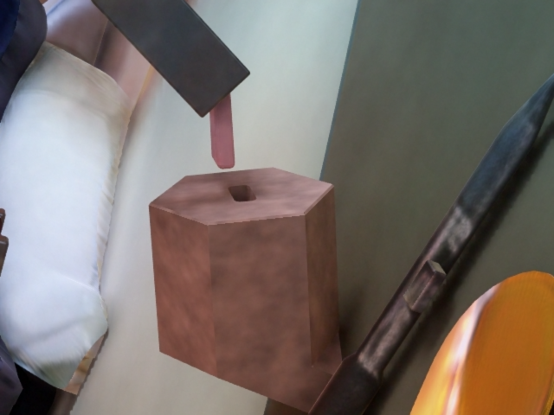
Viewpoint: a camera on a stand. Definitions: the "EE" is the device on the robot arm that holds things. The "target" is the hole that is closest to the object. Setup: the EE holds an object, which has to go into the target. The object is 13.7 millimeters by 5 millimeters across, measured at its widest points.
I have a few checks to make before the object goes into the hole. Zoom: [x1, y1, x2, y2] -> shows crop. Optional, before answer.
[130, 70, 280, 220]
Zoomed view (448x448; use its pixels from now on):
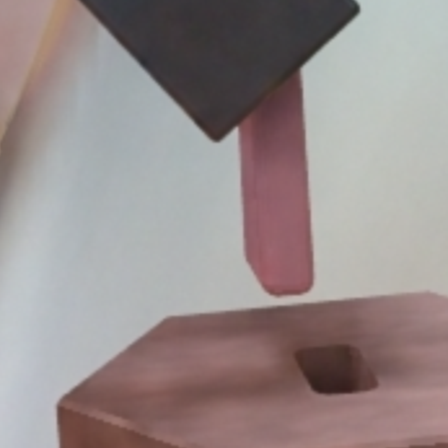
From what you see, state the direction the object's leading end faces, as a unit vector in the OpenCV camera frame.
[0.04, 0.96, 0.29]
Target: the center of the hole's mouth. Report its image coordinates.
x=335, y=369
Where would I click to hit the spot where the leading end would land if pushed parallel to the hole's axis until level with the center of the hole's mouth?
x=283, y=339
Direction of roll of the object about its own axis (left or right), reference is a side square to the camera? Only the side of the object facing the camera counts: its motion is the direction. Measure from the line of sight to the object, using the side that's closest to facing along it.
Right
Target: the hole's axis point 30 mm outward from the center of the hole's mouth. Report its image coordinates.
x=317, y=47
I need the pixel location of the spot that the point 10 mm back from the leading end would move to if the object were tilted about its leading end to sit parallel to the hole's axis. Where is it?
x=273, y=176
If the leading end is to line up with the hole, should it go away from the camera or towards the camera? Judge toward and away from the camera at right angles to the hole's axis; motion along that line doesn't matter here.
Towards
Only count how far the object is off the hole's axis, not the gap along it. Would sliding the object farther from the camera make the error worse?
Yes
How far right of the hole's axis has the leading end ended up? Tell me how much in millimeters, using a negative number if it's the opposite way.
-4.6
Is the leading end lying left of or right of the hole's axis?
Left
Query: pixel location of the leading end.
x=280, y=281
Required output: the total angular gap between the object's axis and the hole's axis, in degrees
1.0
